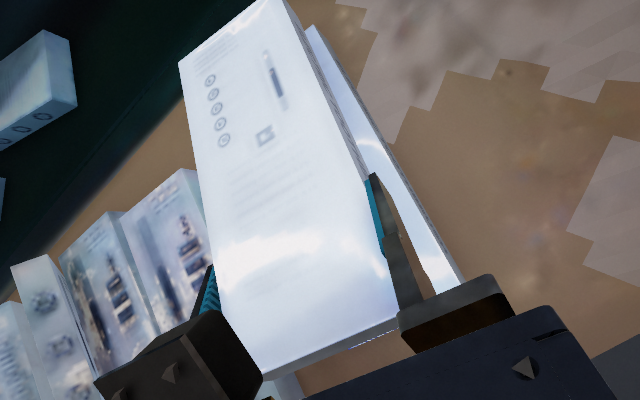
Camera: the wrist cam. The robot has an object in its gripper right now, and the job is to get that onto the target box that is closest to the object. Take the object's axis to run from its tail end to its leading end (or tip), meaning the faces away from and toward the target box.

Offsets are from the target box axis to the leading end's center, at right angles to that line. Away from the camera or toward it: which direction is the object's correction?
Toward the camera.

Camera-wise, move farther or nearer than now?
Nearer

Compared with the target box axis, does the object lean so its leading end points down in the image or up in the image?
down

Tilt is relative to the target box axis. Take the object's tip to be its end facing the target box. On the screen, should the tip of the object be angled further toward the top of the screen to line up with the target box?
Yes

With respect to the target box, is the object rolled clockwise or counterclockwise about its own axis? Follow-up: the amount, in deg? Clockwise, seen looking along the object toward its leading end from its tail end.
1° clockwise

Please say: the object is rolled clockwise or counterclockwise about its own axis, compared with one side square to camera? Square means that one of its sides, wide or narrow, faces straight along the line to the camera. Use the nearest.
clockwise

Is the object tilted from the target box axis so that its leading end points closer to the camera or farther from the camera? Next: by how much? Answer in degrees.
9° closer

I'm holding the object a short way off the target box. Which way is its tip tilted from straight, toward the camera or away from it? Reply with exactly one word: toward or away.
toward
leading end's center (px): (287, 166)
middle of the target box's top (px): (329, 179)
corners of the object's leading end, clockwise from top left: (206, 85), (297, 17), (434, 312), (272, 381)
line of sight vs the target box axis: 24°
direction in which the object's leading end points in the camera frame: [0.46, 0.32, 0.83]
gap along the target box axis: 47.1 mm
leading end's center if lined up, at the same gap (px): (299, 171)
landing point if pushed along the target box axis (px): (319, 174)
